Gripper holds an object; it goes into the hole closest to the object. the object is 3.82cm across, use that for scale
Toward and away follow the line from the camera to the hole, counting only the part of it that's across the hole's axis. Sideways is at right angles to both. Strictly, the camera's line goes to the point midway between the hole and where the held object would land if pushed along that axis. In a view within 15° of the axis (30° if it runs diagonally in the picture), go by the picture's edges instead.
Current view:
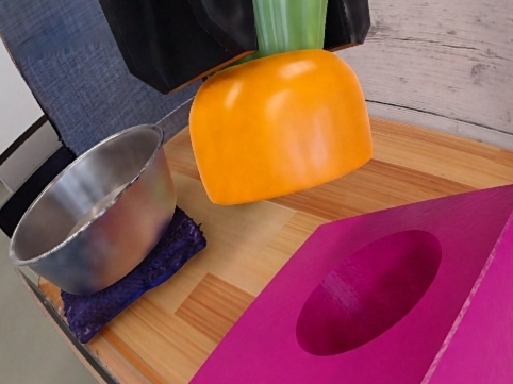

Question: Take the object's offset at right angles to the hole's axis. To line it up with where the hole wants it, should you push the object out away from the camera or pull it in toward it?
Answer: Pull in

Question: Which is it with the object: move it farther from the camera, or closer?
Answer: Move it closer to the camera, 9.1 mm.

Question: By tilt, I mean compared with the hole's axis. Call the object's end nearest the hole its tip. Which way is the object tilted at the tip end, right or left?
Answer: Left

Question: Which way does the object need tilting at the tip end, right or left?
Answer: Right

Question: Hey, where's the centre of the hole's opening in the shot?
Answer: (364, 286)

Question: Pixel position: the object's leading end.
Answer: (291, 175)

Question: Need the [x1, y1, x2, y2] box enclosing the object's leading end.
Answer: [211, 152, 373, 207]

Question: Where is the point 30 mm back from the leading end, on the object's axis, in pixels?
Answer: (261, 44)

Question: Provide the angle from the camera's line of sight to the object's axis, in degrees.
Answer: 80°

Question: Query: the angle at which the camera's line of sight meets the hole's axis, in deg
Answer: 63°

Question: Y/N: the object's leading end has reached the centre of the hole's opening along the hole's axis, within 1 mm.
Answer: No

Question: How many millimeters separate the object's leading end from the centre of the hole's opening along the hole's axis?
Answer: 28.4 mm

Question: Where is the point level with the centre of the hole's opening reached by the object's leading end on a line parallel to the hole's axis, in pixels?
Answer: (361, 267)

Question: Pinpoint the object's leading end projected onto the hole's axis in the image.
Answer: (287, 185)
